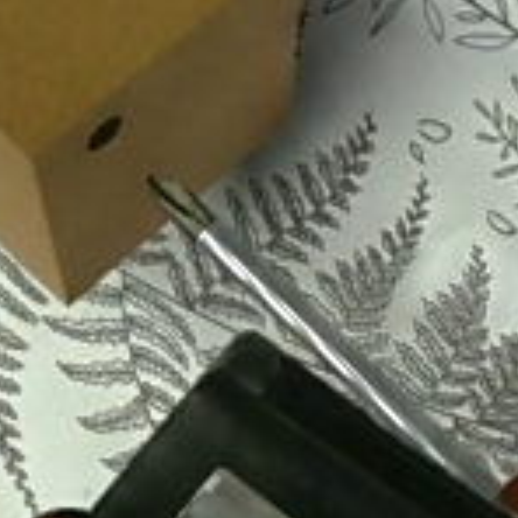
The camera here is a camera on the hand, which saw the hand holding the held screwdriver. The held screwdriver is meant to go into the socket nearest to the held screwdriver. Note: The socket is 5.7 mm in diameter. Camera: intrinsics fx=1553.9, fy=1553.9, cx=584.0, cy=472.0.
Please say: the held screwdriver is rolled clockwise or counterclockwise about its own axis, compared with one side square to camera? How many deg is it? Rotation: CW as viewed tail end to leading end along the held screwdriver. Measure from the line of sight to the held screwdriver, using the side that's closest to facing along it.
Hard to tell from this view: probably between 51 degrees clockwise and 6 degrees clockwise. I'd look again from closer, or from another side.
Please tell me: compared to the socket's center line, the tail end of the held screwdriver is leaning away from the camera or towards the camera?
away
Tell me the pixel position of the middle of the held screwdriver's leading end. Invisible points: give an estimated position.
(148, 176)
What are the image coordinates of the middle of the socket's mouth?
(104, 133)
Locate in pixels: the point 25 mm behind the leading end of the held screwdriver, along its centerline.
(298, 317)
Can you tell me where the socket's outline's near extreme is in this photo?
(98, 127)
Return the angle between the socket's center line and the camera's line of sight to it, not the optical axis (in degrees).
69
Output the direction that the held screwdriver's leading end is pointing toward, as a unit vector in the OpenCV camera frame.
[-0.73, -0.68, -0.06]
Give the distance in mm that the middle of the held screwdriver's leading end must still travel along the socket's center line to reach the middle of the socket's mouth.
6.6 mm
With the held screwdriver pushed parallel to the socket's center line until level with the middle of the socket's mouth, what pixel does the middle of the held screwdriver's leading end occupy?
(109, 140)
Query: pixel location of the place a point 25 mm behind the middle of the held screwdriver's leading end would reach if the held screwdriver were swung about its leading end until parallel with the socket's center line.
(296, 315)
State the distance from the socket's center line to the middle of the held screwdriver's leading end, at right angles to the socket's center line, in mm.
2.5
